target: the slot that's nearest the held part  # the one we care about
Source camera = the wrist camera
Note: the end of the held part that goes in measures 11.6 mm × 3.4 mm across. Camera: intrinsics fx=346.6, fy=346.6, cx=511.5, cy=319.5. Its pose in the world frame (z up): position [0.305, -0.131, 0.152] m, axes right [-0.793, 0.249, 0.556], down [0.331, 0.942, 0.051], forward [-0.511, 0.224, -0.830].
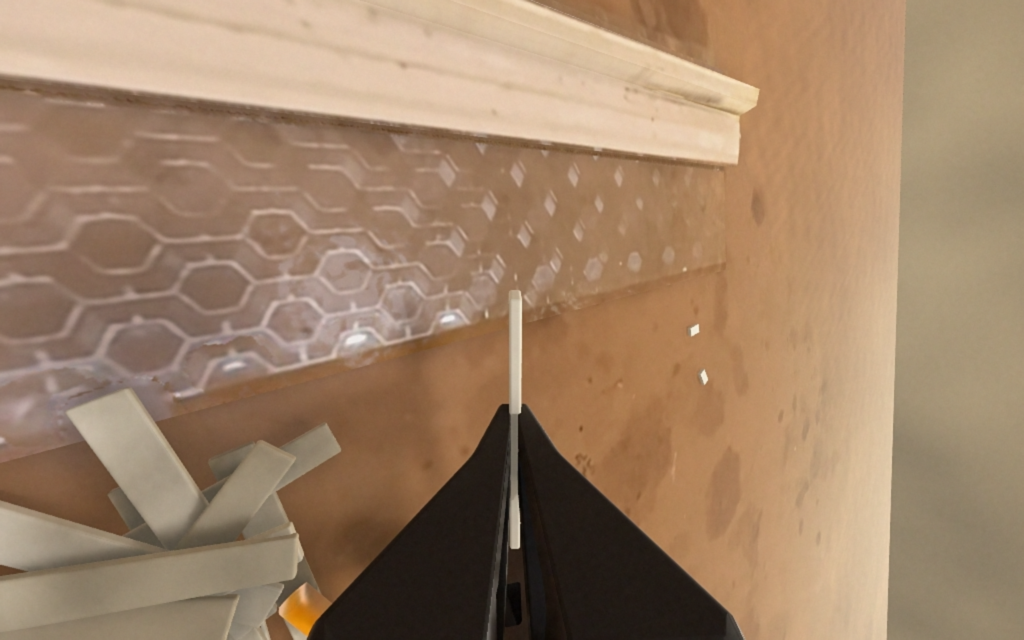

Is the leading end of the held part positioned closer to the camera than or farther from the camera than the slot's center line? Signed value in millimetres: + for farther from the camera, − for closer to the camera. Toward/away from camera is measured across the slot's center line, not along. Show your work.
Leading end at [514, 534], slot at [512, 603]
Gap along the axis ≈ 18.1 mm
Pushed straight in, it lands at [527, 574]
Its miss has a component of 19.5 px farther from the camera
Scale that way ≈ 2.7 px/mm
Offset = 19.5 / 2.7 = 7.2 mm
So: 7.2

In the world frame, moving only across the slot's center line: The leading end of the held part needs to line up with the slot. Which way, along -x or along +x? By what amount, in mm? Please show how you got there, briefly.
Move right ≈ -7.6 mm, along [-0.94, 0.00, 0.33]
Move farther from the camera ≈ -7.2 mm, along [-0.33, 0.00, -0.94]
x: -7.6 × -0.94 + -7.2 × -0.33 = 9.5 mm
So: +x, 9.5 mm

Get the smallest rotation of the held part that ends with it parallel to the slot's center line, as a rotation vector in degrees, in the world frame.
[12, 0, 9]

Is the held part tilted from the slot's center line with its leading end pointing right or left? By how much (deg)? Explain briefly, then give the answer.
Leading end at [514, 534]
50 mm back along its center line: [514, 409]
If it were straight, that would be at [475, 407]
The difference has a component of 35.2 px right
At about 3.24 px/mm, that's 35.2 / 3.24 = 10.9 mm
Its rear end leans asin(10.9 / 50) = 13° that way, so its leading end points left
So: left, 13 degrees

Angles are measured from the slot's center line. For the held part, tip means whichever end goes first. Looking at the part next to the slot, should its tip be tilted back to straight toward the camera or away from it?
Its tip should be tilted back toward the camera.

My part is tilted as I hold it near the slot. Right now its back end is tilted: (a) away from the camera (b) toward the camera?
b

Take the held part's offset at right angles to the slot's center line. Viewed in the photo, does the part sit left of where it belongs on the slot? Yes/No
No

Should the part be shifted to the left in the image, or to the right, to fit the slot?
It should be shifted to the left.

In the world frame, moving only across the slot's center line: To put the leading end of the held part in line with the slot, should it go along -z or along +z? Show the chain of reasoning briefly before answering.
Move right ≈ -7.6 mm, along [-0.94, 0.00, 0.33]
Move farther from the camera ≈ -7.2 mm, along [-0.33, 0.00, -0.94]
z: -7.6 × 0.33 + -7.2 × -0.94 = 4.3 mm
So: +z

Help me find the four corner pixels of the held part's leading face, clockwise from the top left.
[509, 520], [518, 520], [520, 549], [509, 550]

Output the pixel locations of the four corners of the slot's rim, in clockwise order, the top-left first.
[504, 584], [520, 581], [522, 624], [503, 628]

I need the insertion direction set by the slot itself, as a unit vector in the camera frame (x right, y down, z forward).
[0.25, 0.94, 0.22]
